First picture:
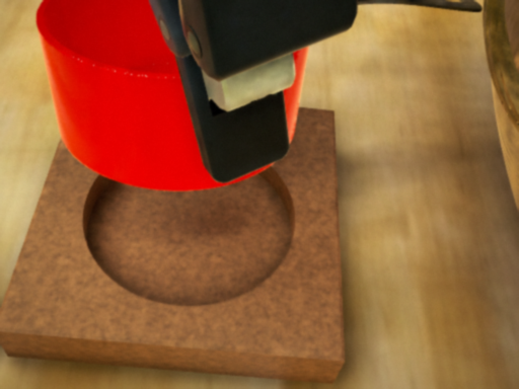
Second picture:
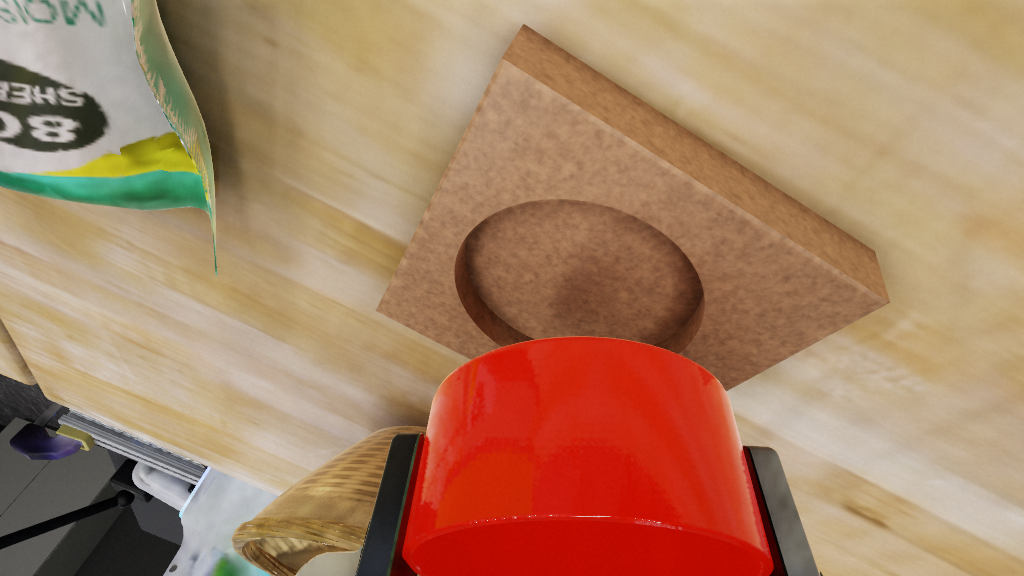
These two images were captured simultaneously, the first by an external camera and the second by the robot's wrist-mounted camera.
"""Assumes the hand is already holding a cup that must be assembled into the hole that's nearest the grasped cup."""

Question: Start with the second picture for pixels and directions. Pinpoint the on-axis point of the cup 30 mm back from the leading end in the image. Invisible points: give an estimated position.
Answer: x=580, y=546
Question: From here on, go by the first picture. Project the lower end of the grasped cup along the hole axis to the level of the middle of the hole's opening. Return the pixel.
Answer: x=180, y=195
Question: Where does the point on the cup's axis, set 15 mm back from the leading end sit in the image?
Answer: x=179, y=77
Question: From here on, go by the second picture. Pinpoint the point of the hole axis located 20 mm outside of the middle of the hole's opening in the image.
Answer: x=559, y=354
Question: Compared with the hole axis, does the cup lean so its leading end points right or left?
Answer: left
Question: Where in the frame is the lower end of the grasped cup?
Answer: x=576, y=414
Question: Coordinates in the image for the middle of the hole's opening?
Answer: x=572, y=301
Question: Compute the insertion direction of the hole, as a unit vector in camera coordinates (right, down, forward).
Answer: [0.25, -0.70, 0.67]
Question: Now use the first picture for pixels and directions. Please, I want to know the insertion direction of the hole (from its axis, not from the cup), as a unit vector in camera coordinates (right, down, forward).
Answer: [-0.10, 0.61, 0.79]
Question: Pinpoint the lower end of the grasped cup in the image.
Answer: x=179, y=121
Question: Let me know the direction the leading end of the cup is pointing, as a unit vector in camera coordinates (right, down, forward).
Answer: [-0.08, 0.76, 0.64]
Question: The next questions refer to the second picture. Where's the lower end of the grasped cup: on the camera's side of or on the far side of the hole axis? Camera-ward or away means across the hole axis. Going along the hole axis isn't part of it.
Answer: camera's side
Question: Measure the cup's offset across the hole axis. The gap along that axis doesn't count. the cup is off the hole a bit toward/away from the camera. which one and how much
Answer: toward, 1.6 mm
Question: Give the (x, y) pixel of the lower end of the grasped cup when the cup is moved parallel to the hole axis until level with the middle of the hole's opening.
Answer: x=599, y=303
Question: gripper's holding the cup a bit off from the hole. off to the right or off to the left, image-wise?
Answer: to the right
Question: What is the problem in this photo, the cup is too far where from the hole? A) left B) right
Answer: B
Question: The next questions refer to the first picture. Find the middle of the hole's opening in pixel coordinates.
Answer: x=191, y=211
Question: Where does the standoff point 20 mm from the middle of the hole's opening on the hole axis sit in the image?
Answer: x=191, y=175
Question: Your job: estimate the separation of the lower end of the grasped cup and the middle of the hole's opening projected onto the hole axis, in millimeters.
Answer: 37.6 mm
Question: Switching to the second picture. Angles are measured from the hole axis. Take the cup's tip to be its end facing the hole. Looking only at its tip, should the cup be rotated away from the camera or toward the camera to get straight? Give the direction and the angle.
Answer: Away from the camera, 3.3°
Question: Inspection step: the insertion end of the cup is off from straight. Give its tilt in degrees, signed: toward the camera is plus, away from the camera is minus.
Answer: 3.3°
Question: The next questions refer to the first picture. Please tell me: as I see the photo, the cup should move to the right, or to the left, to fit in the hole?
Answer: To the right
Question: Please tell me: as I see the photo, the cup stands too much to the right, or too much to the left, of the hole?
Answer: Too much to the left
